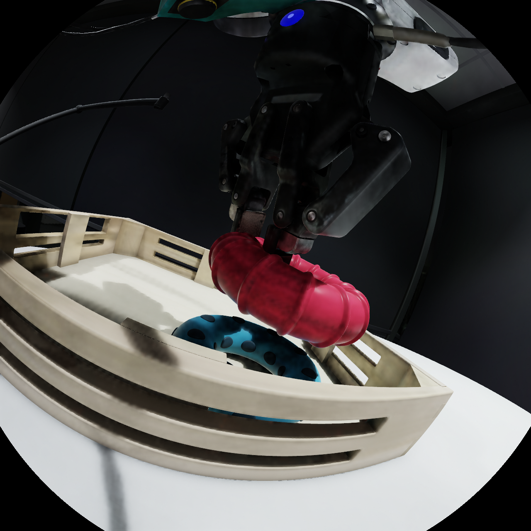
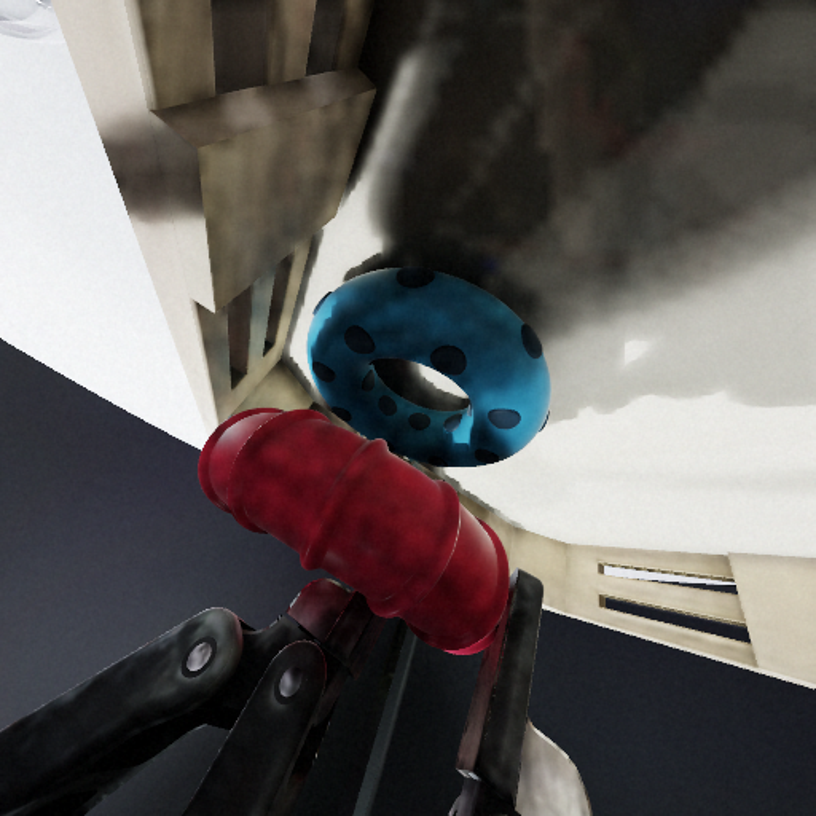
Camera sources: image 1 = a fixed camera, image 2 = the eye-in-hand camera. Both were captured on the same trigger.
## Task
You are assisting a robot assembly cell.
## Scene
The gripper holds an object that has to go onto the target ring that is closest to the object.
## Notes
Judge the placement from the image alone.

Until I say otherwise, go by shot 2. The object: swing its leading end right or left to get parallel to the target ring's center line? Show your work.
Leading end at (377, 487)
20 mm back along its center line: (344, 543)
If it were straight, that would be at (351, 547)
The difference has a component of 7.9 px left
At about 3.25 px/mm, that's 7.9 / 3.25 = 2.4 mm
Its back end leans asin(2.4 / 20) = 7° that way, so its leading end points right
Answer: left
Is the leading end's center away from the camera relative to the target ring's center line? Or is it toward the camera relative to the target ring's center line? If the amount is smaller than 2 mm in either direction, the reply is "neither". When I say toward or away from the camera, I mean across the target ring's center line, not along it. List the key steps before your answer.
Shot 2: leading end at (377, 487), target ring at (406, 418)
Shot 1: leading end at (280, 305), target ring at (255, 344)
Let g be the gap along the axis, d the offset away from shot 2's camera, and s the offset to the right in shot 2
s ≈ 0.4 mm
In shot 2 it looks 25.9 mm out along the axis: 0.86 g + 0.5 d = 25.9
In shot 1 it looks 3.9 mm across the axis (right is positive): 0.78 d - 0.63 s = 3.9
Solving: g = 27.0 mm, d = 5.3 mm
Answer: away
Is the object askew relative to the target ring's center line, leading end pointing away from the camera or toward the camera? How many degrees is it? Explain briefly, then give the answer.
If it were straight, the object would be seen about 75° from end-on
It's seen about 75° from end-on
Its back end leans 75 - 75 = 0°
Answer: 0 degrees
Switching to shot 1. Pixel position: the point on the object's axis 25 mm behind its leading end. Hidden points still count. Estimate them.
(300, 267)
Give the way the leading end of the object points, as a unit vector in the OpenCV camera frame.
[-0.43, 0.89, 0.17]
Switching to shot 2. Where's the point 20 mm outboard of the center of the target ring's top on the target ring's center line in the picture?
(386, 464)
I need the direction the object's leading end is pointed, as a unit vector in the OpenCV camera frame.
[0.46, -0.71, 0.53]
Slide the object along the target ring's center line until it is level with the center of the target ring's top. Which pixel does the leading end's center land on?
(404, 424)
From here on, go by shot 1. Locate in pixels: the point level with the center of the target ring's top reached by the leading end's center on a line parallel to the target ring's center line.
(262, 344)
